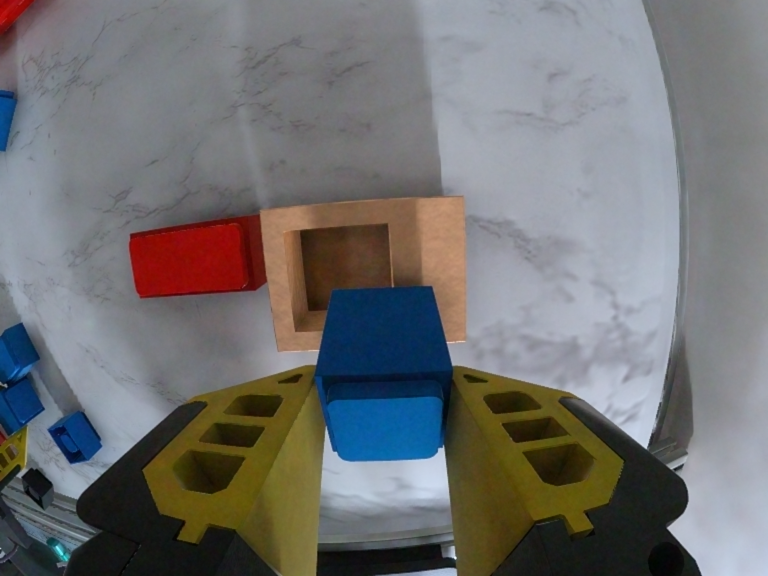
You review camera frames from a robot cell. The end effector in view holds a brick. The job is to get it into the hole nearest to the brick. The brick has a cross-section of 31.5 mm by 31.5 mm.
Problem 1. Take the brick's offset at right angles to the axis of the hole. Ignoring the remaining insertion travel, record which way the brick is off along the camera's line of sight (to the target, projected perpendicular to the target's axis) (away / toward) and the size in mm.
Away, 12 mm

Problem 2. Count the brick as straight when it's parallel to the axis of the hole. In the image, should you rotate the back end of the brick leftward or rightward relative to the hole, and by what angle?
Leftward, 3.0°

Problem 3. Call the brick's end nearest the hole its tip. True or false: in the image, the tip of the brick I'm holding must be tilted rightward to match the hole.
True

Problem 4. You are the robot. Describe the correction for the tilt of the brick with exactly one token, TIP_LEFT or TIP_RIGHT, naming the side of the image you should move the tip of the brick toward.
TIP_RIGHT

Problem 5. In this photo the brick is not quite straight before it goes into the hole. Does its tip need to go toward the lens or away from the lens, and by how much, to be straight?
Away from the lens, 16.4°

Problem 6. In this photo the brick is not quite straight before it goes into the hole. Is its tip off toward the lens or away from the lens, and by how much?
Toward the lens, 16.4°

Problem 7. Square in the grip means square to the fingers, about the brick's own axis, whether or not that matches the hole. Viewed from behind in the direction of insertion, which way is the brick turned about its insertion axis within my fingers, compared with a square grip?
Anticlockwise

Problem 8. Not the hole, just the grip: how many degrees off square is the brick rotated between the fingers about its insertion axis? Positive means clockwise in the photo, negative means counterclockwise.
-1.6°

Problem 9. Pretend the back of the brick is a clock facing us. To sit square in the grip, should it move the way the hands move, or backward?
It should move the way the hands move, 1.6°.

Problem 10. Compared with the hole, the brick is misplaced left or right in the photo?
Right
